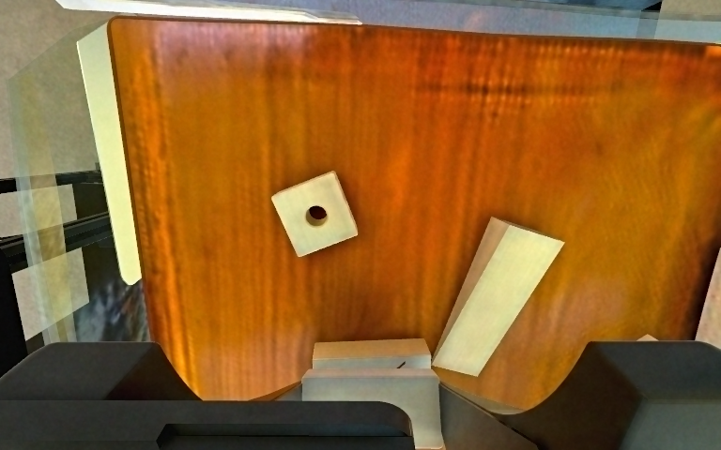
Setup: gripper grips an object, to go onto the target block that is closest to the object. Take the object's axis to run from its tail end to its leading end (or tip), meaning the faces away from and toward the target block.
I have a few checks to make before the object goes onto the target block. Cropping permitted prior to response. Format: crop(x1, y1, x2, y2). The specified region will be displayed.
crop(280, 240, 490, 450)
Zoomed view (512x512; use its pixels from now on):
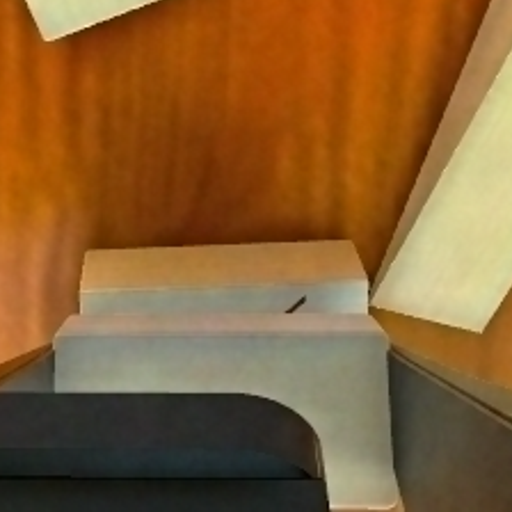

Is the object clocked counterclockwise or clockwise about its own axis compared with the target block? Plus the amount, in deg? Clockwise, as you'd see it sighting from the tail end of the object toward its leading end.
1° clockwise

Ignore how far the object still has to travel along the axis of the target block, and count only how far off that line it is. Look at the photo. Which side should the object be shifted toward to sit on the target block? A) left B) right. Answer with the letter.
B

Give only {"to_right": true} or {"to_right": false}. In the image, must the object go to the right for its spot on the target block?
{"to_right": true}

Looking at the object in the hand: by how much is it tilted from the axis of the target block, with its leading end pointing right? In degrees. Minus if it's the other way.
1

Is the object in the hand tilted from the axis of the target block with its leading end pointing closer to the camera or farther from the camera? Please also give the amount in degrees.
26° farther

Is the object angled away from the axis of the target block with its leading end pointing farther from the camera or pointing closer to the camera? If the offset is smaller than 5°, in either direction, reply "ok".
Farther
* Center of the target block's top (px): (225, 345)
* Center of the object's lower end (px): (220, 391)
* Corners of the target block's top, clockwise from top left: (77, 290), (370, 277), (365, 398), (84, 412)
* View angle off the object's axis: 17°
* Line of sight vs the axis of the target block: 40°
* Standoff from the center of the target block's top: 12.3 mm
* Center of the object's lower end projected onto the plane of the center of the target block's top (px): (215, 346)
